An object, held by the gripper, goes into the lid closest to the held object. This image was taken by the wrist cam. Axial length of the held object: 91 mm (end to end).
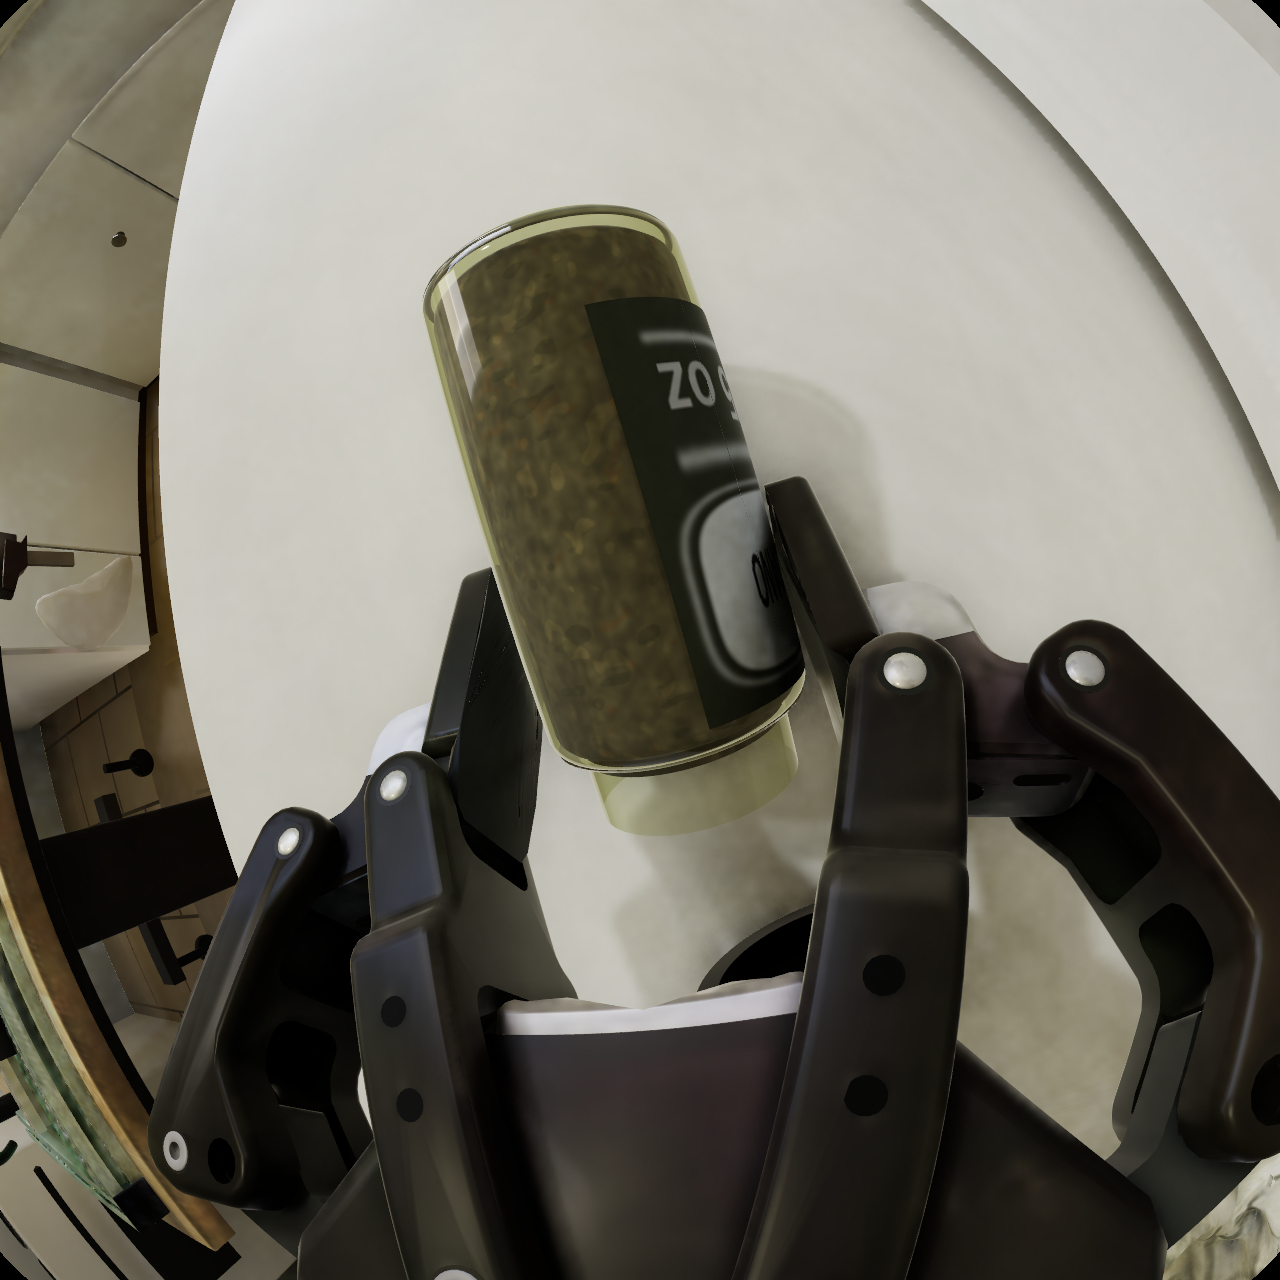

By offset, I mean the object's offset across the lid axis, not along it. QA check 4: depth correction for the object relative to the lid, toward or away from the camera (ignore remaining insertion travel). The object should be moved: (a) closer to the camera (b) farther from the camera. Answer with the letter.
a

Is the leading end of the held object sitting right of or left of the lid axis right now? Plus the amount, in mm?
Left, 4.1 mm

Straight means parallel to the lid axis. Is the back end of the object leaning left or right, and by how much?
Right, 8.5°

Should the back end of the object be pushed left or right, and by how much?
Left, 8.5°

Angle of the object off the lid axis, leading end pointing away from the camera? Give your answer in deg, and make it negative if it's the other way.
15.5

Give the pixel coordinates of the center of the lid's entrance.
[807, 956]

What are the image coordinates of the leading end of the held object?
[699, 781]

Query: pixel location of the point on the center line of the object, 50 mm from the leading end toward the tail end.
[615, 494]

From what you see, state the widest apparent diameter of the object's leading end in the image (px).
201 px

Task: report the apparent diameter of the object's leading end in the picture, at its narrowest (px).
83 px

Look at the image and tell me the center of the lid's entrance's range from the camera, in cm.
11.5 cm

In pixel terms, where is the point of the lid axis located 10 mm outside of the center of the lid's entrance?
[786, 912]

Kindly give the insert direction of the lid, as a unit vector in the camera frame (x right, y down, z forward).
[0.42, 0.90, -0.10]

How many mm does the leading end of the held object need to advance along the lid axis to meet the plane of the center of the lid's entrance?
37.8 mm

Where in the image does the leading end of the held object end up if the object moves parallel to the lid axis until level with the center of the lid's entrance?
[783, 959]
